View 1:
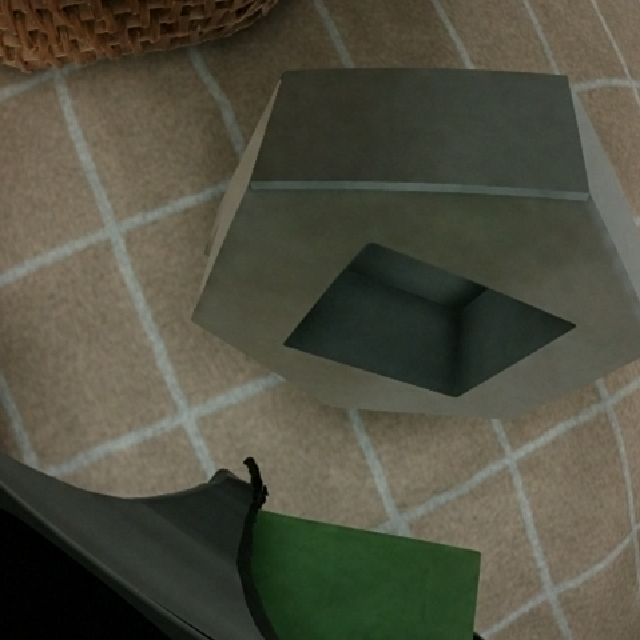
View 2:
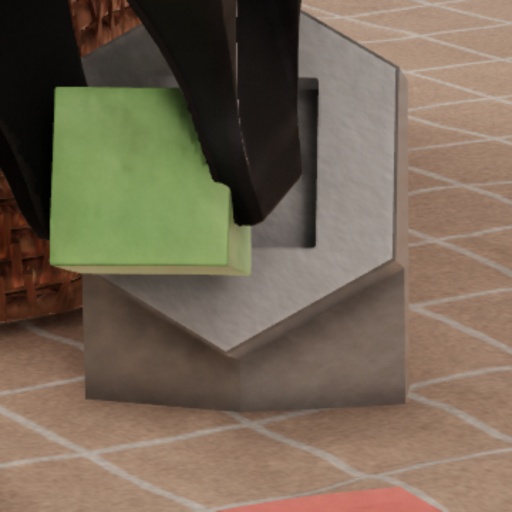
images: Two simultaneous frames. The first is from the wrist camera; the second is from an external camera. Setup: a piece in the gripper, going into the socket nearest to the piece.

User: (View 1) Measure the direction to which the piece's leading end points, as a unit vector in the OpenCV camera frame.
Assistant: [0.15, -0.89, 0.44]
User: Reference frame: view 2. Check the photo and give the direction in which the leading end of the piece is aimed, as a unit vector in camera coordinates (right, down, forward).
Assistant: [0.11, 0.09, 0.99]
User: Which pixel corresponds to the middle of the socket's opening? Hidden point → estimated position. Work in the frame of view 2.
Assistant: (230, 161)
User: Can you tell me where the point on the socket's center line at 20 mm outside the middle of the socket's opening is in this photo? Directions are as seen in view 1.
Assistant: (410, 452)
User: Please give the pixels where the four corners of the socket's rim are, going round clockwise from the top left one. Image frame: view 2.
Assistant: (145, 75), (319, 76), (315, 248), (141, 246)
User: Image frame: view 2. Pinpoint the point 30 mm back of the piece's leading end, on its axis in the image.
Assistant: (143, 176)
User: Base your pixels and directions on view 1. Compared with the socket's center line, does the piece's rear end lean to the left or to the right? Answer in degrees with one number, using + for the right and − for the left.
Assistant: 0
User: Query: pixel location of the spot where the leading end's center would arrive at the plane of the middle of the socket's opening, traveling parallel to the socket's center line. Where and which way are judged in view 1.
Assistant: (352, 342)
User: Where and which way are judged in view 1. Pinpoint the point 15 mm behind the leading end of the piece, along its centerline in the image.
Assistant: (308, 634)
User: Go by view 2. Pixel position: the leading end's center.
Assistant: (166, 190)
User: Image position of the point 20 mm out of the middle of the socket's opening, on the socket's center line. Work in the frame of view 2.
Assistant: (217, 151)
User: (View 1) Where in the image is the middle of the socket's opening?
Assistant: (420, 335)
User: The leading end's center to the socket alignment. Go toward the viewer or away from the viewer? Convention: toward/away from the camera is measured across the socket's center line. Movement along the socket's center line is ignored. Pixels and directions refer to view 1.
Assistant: toward
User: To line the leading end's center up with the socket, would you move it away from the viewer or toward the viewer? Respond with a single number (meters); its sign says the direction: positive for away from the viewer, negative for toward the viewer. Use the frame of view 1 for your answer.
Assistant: -0.0051
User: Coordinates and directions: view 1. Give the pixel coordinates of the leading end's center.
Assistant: (323, 537)
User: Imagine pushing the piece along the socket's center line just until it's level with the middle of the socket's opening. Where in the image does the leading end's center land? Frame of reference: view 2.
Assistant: (190, 205)
